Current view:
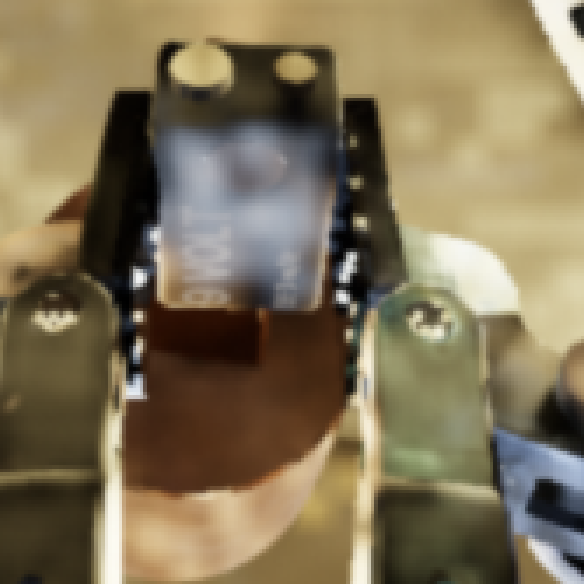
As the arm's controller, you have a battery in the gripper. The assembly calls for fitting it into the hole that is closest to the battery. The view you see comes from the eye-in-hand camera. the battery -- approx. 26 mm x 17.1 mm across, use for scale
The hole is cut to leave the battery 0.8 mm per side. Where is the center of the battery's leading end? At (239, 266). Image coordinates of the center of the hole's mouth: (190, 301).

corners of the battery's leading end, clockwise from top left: (167, 221), (314, 226), (318, 315), (158, 310)
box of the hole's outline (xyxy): [98, 241, 274, 368]
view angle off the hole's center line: 28°
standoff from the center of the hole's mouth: 8.5 mm
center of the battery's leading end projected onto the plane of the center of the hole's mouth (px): (234, 292)
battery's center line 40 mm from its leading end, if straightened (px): (269, 116)
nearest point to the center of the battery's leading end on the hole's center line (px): (193, 276)
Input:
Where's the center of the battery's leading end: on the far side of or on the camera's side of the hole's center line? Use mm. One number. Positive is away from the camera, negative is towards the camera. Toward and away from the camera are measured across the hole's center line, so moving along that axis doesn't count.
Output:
3.2
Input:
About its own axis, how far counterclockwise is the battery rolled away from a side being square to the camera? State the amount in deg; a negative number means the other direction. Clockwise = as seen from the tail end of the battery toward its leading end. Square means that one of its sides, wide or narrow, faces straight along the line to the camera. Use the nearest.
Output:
1
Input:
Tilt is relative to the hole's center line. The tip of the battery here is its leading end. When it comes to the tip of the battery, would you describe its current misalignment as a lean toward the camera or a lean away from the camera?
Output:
Toward
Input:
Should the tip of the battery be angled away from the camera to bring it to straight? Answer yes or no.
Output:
yes
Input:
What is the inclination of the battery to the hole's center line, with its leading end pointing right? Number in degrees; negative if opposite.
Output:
5
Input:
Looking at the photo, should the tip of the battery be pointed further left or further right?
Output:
It should be pointed further left.
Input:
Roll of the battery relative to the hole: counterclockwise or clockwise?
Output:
counterclockwise
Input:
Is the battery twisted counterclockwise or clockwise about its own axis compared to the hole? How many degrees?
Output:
counterclockwise, 5°
